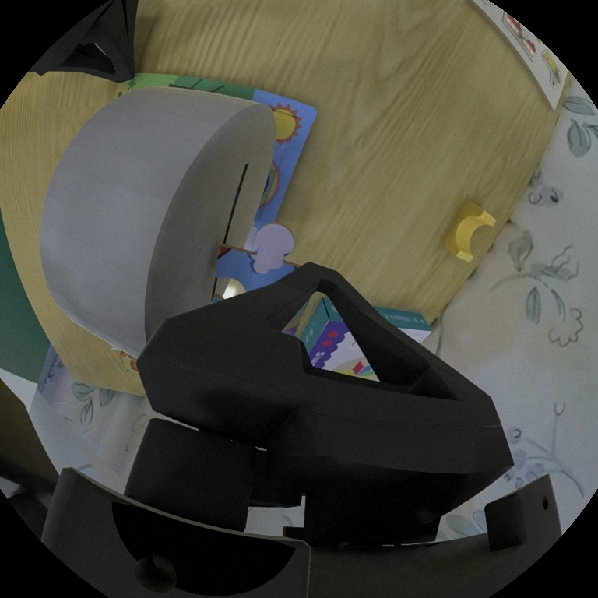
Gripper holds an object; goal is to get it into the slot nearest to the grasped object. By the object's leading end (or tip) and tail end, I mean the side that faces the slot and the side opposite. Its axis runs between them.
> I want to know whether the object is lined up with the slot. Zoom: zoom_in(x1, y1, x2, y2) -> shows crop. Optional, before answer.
zoom_in(100, 120, 460, 480)
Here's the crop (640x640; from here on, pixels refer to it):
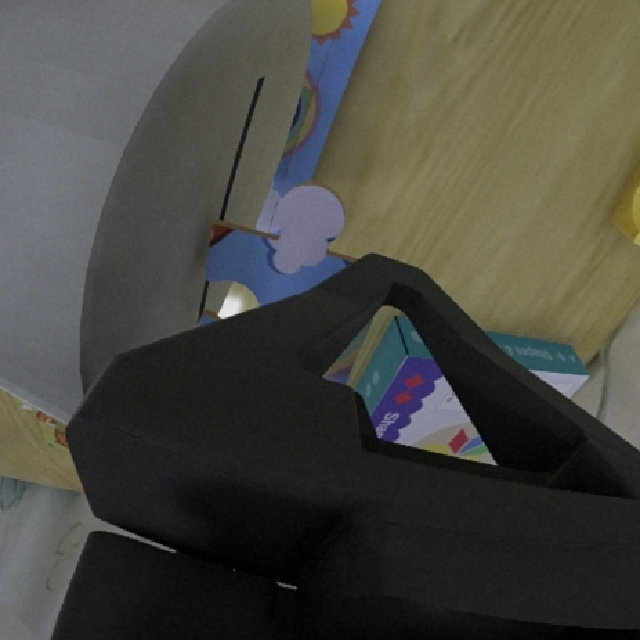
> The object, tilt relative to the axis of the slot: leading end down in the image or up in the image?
Down
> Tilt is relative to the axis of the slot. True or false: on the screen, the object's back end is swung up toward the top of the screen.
True
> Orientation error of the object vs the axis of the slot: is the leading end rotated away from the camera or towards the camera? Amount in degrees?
0°
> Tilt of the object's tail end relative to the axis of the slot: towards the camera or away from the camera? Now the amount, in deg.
0°
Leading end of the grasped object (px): (204, 295)
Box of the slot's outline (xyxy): [196, 76, 265, 326]
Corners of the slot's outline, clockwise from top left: (259, 78), (265, 76), (202, 317), (196, 326)
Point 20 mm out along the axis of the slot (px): (293, 244)
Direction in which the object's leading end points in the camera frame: [-0.95, -0.27, -0.13]
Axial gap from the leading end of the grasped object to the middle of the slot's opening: 3 mm
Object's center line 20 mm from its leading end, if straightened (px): (277, 323)
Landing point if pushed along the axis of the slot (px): (192, 290)
